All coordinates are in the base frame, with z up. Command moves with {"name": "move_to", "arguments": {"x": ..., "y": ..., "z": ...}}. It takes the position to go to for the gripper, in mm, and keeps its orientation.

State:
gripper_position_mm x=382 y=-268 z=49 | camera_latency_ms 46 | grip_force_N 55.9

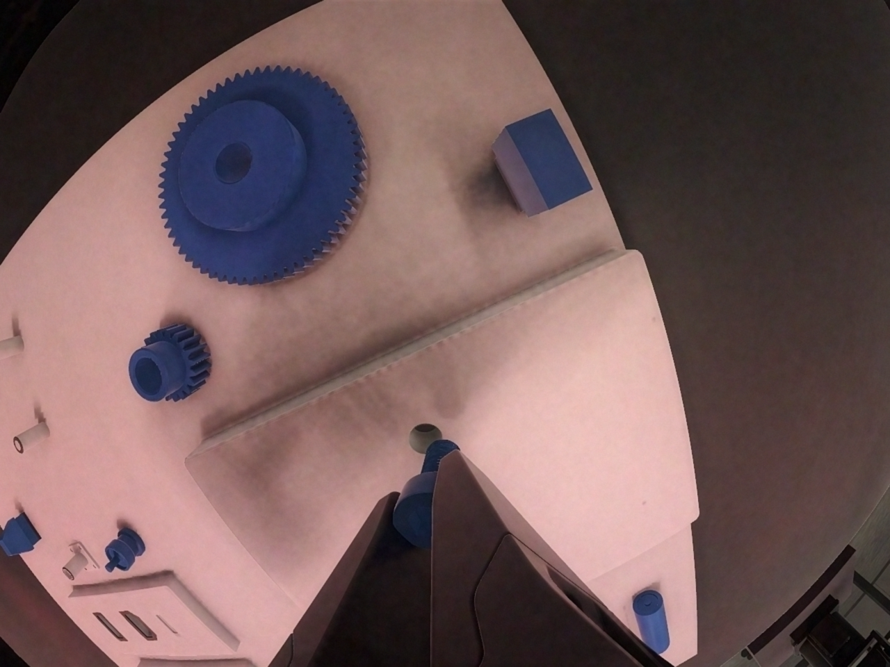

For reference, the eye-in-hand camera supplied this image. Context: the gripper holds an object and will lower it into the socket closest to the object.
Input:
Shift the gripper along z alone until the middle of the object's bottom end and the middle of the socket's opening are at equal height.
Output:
{"name": "move_to", "arguments": {"x": 382, "y": -268, "z": 37}}
